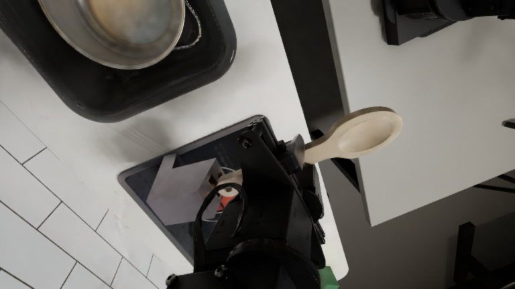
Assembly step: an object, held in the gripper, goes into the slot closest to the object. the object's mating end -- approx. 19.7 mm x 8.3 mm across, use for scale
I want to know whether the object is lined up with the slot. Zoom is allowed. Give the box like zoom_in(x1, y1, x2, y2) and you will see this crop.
zoom_in(170, 140, 270, 240)
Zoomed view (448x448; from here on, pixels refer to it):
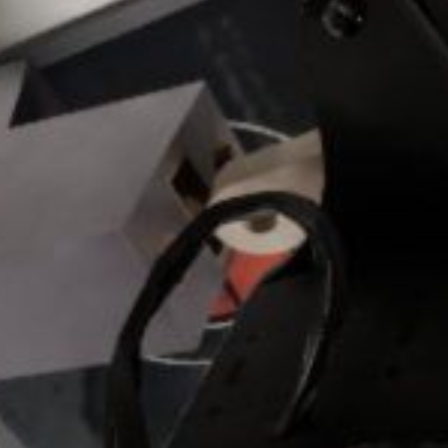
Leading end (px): (218, 221)
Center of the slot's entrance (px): (201, 206)
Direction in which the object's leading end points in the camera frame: [-0.88, 0.38, 0.28]
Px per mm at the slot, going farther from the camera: 2.6
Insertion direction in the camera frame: [-0.92, 0.23, 0.32]
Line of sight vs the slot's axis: 59 degrees
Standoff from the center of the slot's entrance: 3.0 mm
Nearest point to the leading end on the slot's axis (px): (214, 204)
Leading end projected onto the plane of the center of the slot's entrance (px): (205, 223)

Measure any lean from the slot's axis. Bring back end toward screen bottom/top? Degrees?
Toward screen bottom, 9°

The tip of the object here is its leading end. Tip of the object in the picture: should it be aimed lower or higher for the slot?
higher

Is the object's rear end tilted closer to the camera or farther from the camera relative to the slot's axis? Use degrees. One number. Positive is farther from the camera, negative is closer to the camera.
1
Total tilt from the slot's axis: 9 degrees
